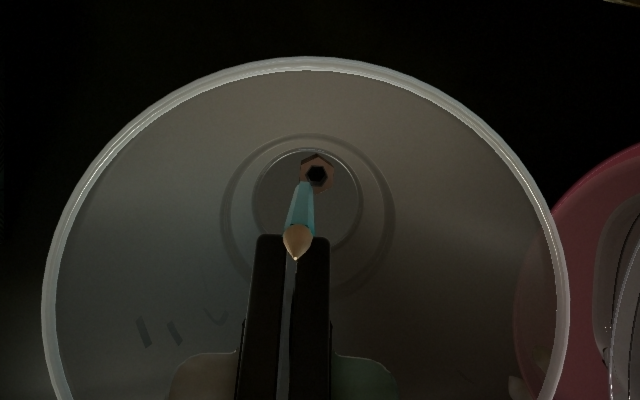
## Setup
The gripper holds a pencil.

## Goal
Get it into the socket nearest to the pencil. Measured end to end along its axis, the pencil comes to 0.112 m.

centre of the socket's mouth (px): [316, 176]
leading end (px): [304, 189]
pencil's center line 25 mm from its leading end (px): [303, 199]
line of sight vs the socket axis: 5 degrees
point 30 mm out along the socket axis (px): [318, 182]
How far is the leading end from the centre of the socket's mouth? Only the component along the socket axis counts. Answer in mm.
Unclear from nearly end-on: probably 18 to 42 mm. A side view would settle it.
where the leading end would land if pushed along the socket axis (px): [304, 182]
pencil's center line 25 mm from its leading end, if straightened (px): [303, 197]
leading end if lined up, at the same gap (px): [318, 181]
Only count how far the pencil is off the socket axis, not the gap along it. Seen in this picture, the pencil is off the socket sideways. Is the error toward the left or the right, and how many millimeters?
Toward the left, 6 mm
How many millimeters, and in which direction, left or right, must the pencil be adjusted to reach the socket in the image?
6 mm, right
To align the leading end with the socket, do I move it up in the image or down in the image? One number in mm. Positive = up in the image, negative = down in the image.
3
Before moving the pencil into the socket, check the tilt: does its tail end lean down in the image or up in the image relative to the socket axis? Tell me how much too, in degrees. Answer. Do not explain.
1 degree down
